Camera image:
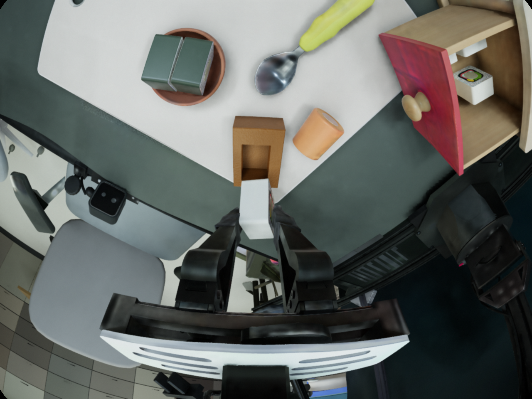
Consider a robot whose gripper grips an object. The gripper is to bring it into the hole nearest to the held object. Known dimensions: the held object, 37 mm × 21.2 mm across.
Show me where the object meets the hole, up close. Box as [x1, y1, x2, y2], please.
[200, 90, 360, 250]
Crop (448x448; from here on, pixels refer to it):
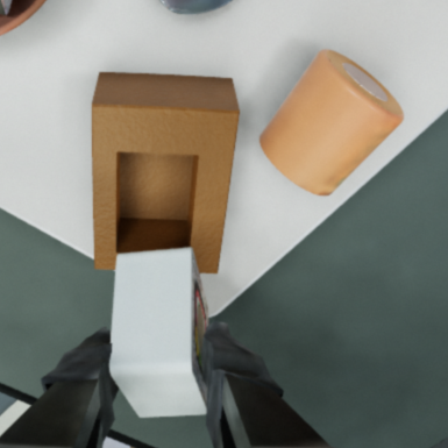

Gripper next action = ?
Tilt the object's rear end 17 deg nearer to the camera, pivoting on its leading end. Turn it 13 deg clockwise, as seen from its rear end. Move the object 4 mm to the left. Then guide it straight in.

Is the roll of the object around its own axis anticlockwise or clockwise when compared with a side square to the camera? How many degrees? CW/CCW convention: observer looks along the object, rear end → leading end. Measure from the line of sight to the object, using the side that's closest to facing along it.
Anticlockwise, 11 deg

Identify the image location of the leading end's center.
(166, 280)

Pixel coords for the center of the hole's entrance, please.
(155, 206)

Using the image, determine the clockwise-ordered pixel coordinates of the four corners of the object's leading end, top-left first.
(117, 250), (191, 243), (208, 306), (144, 311)

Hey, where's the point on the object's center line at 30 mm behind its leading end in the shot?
(163, 372)

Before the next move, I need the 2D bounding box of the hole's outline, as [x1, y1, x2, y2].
[115, 151, 199, 255]

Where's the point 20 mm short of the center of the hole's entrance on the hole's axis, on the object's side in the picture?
(154, 242)

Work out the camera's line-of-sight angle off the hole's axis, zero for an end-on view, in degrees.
35 deg

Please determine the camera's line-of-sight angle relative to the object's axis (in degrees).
58 deg

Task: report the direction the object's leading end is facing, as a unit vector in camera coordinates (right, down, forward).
[0.01, -0.87, 0.49]

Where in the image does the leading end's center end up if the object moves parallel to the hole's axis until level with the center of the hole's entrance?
(165, 208)

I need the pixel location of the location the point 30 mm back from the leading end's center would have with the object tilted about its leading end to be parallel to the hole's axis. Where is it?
(166, 355)

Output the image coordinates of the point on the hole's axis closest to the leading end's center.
(153, 278)
